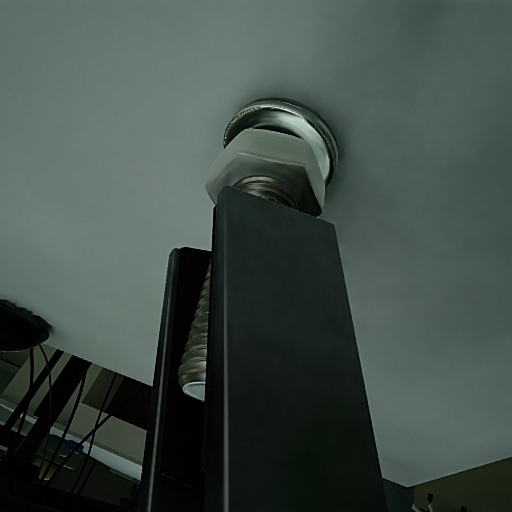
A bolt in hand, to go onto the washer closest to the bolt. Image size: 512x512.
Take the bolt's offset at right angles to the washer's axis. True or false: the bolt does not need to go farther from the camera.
False
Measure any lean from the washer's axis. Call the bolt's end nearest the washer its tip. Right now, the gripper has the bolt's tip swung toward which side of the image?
Left
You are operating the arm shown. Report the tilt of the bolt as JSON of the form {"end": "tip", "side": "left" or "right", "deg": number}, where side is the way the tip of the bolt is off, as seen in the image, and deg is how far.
{"end": "tip", "side": "left", "deg": 10}
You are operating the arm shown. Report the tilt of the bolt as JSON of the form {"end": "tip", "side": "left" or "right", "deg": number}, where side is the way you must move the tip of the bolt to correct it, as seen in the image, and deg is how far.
{"end": "tip", "side": "right", "deg": 10}
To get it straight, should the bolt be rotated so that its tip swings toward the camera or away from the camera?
Toward the camera
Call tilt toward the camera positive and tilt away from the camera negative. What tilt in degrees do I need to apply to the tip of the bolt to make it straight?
+3°
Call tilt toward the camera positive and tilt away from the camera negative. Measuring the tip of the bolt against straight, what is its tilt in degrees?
-3°
